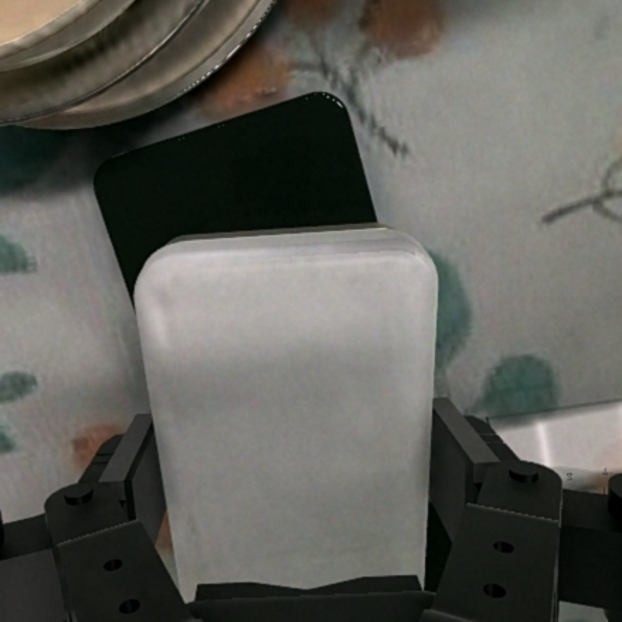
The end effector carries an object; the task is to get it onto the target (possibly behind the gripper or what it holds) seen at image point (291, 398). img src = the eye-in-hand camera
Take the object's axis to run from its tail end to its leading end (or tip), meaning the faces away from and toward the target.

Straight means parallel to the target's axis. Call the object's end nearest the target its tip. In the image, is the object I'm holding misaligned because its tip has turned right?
No

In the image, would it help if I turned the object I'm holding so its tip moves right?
Yes

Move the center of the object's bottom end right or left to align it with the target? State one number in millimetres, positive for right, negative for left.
0

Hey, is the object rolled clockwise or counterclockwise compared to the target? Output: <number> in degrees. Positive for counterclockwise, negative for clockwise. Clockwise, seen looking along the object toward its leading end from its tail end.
-13.3

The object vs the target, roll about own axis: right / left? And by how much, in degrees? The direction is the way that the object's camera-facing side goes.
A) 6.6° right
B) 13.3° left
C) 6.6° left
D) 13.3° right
D

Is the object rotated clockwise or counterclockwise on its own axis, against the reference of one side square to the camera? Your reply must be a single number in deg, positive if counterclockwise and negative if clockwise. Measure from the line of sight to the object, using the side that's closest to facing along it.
-1.3

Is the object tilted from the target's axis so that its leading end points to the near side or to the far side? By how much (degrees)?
near side, 11.1°

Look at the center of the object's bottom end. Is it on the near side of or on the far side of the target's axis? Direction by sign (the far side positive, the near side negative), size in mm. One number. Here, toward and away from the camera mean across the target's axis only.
-1

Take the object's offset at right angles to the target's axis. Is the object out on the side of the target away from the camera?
No

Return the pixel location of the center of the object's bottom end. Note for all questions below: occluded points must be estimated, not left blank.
(290, 417)

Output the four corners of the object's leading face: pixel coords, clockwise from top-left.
(153, 237), (408, 220), (399, 560), (199, 569)

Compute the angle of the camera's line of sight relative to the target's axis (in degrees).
21.6°

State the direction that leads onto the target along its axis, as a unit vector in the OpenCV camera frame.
[0.09, -0.18, 0.98]

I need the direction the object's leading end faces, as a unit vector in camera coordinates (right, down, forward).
[0.01, -0.37, 0.93]

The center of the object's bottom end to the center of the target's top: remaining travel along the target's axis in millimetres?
16 mm

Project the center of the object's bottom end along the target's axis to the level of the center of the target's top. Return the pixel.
(292, 396)

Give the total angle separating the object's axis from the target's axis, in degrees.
12.3°
